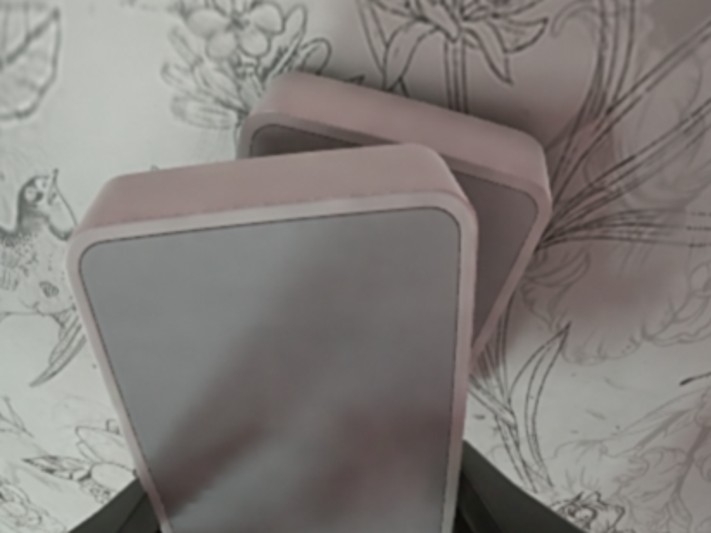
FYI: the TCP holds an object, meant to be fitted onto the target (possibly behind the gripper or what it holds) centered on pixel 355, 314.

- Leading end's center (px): (292, 367)
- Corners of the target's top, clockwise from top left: (240, 102), (566, 191), (427, 451), (214, 394)
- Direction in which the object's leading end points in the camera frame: [-0.03, -0.57, 0.82]
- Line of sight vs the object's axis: 39°
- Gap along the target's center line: 24 mm
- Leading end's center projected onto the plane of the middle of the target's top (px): (314, 294)
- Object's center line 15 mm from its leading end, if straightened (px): (275, 422)
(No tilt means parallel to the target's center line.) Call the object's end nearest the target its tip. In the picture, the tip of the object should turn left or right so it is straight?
right
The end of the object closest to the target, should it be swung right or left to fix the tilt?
It should be swung right.
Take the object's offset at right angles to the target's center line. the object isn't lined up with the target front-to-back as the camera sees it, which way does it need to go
back, away from the camera
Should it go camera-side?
No.
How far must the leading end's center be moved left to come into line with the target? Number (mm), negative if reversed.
-11
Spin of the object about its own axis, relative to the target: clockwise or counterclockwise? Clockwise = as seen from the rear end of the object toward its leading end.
Counterclockwise
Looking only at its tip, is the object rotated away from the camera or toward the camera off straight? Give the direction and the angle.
Away from the camera, 13°
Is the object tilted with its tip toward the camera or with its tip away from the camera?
It's tilted 13° with its tip away from the camera.
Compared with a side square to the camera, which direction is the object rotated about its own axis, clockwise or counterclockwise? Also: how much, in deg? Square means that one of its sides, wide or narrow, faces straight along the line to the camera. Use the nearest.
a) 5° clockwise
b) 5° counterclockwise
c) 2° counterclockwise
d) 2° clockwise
b
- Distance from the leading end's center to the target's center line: 11 mm
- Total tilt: 18°
